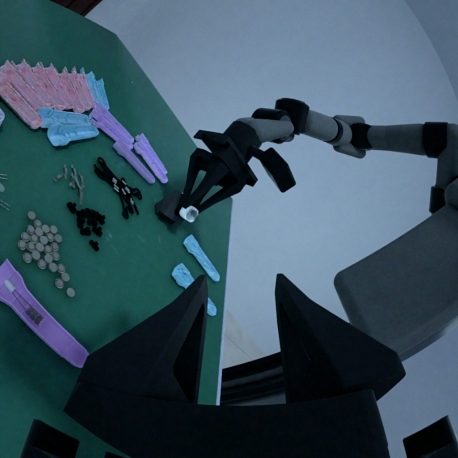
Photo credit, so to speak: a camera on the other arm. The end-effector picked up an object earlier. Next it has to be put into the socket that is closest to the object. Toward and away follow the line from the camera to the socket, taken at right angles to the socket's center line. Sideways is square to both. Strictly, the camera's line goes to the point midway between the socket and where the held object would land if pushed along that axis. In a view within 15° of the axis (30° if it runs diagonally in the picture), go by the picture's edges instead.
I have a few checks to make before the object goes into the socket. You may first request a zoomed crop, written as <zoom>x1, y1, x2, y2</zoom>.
<zoom>130, 170, 230, 270</zoom>
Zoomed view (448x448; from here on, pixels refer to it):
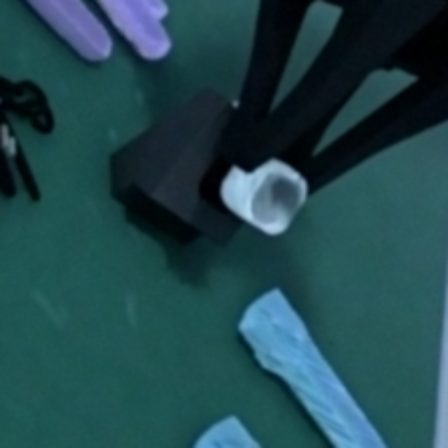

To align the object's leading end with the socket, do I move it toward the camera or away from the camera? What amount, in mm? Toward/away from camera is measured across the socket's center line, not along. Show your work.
Leading end at [245, 183], socket at [230, 181]
Gap along the axis ≈ 10.9 mm
Pushed straight in, it lands at [228, 169]
Its miss has a component of 8.3 px toward the camera
Scale that way ≈ 2.42 px/mm
Offset = 8.3 / 2.42 = 3.4 mm
Answer: 3.4 mm away

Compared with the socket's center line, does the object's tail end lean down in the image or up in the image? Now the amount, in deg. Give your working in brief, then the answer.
Leading end at [245, 183]
10 mm back along its center line: [264, 192]
If it were straight, that would be at [261, 196]
The difference has a component of 4.3 px up in the image
At about 3.27 px/mm, that's 4.3 / 3.27 = 1.3 mm
Its tail end leans asin(1.3 / 10) = 7° that way, so its leading end points down in the image
Answer: 7 degrees up

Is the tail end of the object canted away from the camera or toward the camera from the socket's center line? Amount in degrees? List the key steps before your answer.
If it were straight, the object would be seen about 39° from end-on
It's seen about 40° from end-on
Its tail end leans 40 - 39 = 1° away from the camera, so its leading end points toward the camera
Answer: 1 degree away
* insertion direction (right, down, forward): [-0.63, -0.45, 0.63]
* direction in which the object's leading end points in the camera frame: [-0.71, -0.34, 0.62]
